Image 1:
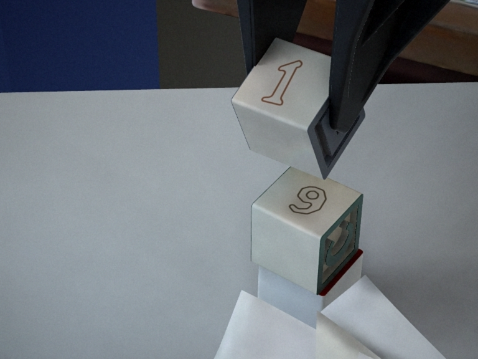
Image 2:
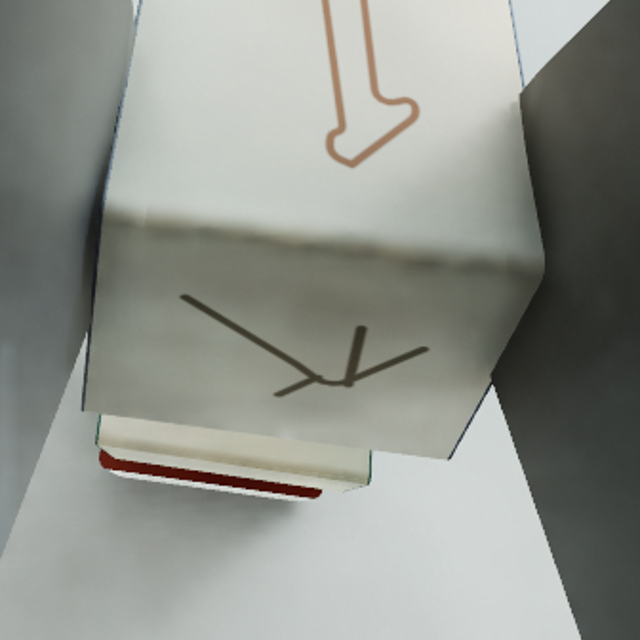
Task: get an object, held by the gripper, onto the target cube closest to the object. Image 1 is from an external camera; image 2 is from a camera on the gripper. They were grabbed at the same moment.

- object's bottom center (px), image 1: [308, 133]
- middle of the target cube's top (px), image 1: [307, 198]
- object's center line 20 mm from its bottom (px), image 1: [298, 100]
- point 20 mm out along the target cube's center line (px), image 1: [310, 157]
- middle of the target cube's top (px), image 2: [246, 315]
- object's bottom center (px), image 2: [271, 271]
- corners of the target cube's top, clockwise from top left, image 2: [137, 166], [385, 199], [372, 486], [91, 445]
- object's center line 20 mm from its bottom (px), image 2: [300, 141]
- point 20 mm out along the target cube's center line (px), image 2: [252, 285]
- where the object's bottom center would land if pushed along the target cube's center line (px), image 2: [260, 318]
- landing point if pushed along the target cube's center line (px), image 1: [304, 196]
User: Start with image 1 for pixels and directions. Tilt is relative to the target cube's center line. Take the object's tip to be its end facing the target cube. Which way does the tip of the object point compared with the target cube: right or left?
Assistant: Right
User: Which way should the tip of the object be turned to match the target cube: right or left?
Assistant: Left
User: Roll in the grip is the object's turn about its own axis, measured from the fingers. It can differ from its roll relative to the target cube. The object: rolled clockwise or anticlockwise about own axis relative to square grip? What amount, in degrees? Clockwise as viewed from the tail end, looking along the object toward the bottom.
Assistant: 2° anticlockwise
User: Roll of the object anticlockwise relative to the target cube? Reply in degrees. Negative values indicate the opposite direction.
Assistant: 1
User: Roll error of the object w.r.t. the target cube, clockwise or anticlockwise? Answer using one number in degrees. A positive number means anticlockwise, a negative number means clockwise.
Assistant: 1
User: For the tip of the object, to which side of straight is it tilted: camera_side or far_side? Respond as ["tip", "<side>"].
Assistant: ["tip", "far_side"]
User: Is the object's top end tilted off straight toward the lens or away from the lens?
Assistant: Toward the lens, 16 degrees.
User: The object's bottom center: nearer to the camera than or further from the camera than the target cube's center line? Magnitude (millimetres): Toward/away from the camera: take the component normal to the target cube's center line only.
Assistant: 1 mm further
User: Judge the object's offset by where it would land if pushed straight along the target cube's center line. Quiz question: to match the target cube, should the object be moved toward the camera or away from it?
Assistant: Toward it
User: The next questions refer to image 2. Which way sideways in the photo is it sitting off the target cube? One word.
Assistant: right
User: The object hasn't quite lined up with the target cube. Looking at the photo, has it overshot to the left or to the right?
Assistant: It has overshot to the right.
